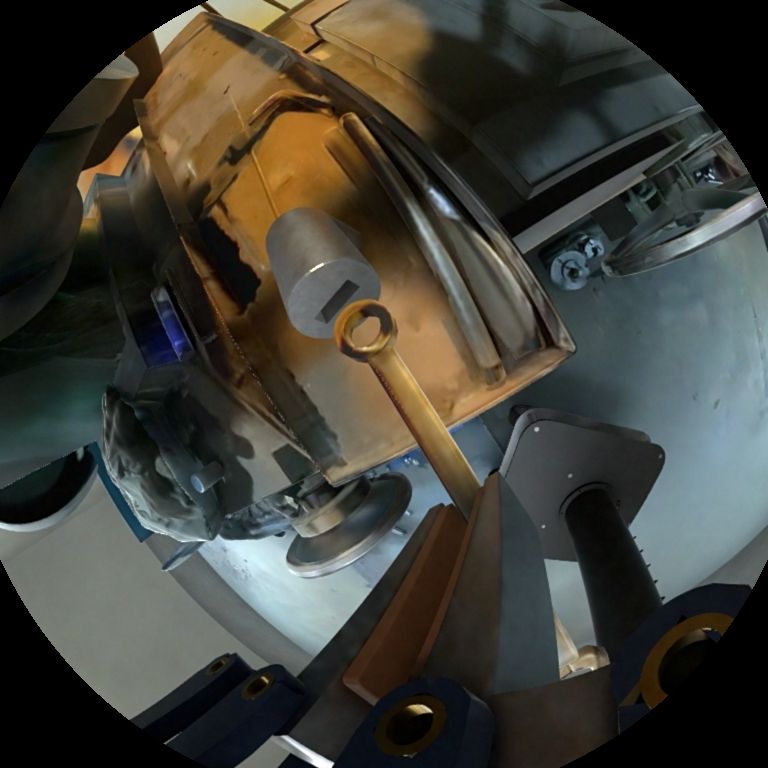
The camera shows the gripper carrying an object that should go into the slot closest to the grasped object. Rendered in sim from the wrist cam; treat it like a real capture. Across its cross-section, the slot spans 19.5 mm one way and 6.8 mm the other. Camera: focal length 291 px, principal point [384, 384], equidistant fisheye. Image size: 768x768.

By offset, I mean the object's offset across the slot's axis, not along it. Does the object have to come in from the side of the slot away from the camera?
No
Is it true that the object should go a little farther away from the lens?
Yes
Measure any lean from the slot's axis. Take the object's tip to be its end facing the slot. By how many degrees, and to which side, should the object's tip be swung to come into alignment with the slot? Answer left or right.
2 degrees, right
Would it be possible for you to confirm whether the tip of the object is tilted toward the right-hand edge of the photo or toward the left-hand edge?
It is tilted toward the left-hand edge.
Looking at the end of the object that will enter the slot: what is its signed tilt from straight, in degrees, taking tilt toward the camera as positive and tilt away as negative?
11°
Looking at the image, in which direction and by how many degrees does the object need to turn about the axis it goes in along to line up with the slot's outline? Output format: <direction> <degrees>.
counterclockwise 14
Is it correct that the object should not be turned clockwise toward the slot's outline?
Yes
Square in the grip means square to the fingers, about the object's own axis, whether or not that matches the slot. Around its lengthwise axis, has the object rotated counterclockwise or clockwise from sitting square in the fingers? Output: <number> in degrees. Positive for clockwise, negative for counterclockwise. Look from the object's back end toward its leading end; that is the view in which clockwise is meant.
13
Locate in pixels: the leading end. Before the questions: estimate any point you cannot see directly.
[351, 309]
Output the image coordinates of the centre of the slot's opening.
[336, 302]
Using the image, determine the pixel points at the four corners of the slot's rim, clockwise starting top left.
[347, 279], [360, 286], [326, 324], [313, 318]
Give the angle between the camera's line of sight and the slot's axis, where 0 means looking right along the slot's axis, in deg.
43
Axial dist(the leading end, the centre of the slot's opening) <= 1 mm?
no
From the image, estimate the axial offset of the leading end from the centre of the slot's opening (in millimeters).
13
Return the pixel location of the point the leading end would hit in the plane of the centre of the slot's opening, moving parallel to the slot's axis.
[338, 287]
